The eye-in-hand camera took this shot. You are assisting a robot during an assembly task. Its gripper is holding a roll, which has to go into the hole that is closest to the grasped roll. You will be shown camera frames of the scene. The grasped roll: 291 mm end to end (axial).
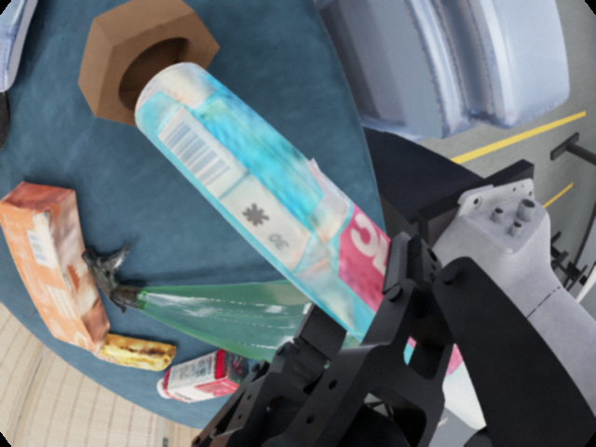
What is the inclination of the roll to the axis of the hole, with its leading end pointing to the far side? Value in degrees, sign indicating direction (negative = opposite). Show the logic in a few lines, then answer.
If it were straight, the roll would be seen about 56° from end-on
It's seen about 49° from end-on
Its back end leans 56 - 49 = 7° to the near side, so its leading end points to the far side
Answer: 7

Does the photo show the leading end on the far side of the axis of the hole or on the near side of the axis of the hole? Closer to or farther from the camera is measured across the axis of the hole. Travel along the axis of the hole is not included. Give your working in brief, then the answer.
Leading end at [169, 97], hole at [160, 75]
Gap along the axis ≈ 10.6 mm
Pushed straight in, it lands at [160, 86]
Its miss has a component of 8.1 px to the far side
Scale that way ≈ 1.04 px/mm
Offset = 8.1 / 1.04 = 7.8 mm
Answer: far side

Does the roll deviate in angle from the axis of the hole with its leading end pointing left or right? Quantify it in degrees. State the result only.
left, 6°

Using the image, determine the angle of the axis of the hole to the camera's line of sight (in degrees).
50°

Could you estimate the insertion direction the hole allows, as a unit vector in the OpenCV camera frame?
[-0.64, -0.76, -0.12]

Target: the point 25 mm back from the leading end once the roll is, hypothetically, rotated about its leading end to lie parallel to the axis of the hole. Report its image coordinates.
[193, 127]

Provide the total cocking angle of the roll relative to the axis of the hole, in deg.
9°
